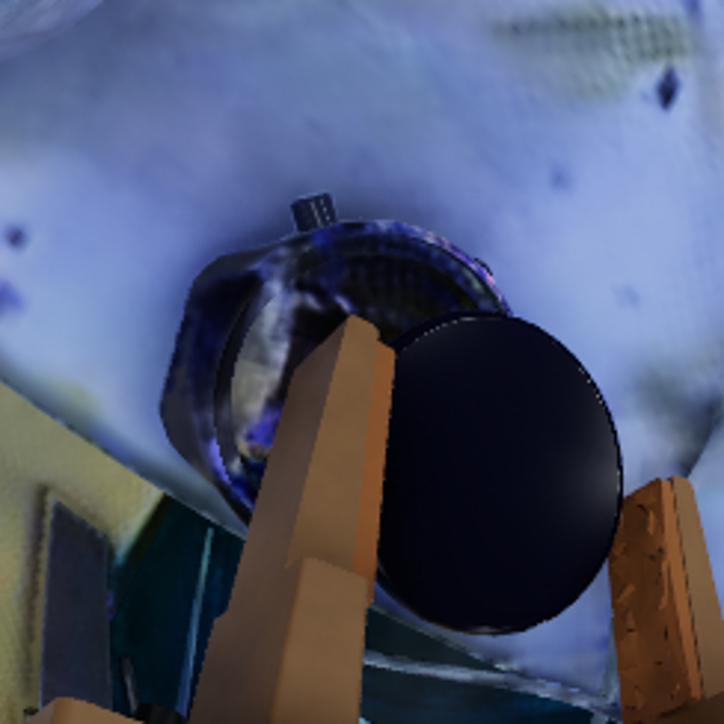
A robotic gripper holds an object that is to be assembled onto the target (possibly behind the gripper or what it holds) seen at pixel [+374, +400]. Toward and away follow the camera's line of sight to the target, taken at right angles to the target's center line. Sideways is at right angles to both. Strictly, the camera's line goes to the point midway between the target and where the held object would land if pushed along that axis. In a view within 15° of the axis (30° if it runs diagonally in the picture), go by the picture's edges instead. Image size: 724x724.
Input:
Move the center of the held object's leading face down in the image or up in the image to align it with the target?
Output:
Up

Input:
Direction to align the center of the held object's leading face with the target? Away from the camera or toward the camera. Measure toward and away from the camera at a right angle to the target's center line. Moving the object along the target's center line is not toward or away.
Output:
Toward

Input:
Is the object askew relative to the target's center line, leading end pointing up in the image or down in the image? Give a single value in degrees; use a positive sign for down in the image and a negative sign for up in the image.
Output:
16

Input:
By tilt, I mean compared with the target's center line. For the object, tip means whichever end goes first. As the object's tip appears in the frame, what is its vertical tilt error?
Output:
Tip tilted down

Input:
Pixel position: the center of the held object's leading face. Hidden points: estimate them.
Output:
[487, 472]

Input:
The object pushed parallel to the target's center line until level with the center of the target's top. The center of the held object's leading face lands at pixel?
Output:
[459, 459]
